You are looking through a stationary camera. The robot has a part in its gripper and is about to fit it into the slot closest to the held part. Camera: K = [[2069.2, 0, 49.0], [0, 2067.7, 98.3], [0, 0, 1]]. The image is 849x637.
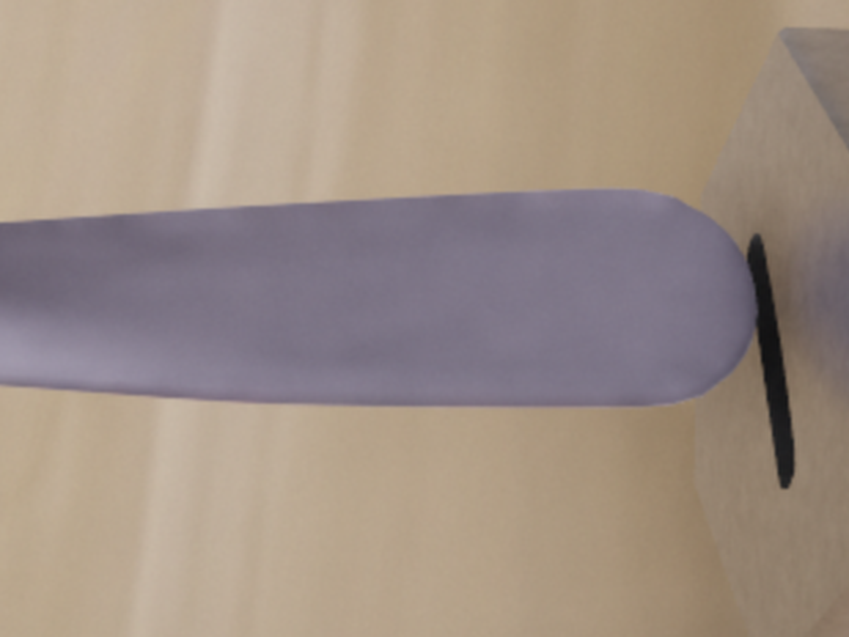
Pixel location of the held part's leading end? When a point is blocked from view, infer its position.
(754, 296)
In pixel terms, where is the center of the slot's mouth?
(771, 355)
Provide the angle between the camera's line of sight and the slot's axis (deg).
73°
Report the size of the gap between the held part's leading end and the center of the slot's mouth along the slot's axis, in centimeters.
0.18 cm
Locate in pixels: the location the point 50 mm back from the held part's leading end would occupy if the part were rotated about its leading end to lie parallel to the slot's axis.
(130, 270)
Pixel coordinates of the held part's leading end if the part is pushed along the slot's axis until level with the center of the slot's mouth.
(777, 297)
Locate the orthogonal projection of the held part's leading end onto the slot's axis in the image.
(748, 354)
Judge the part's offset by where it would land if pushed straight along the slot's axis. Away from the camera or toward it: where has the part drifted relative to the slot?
Toward it
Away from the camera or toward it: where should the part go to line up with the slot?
Away from it
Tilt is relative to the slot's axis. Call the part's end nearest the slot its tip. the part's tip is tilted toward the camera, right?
yes
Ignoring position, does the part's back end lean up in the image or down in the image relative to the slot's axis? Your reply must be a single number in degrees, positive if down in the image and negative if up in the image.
2
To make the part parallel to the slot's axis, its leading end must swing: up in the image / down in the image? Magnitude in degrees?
down, 2°
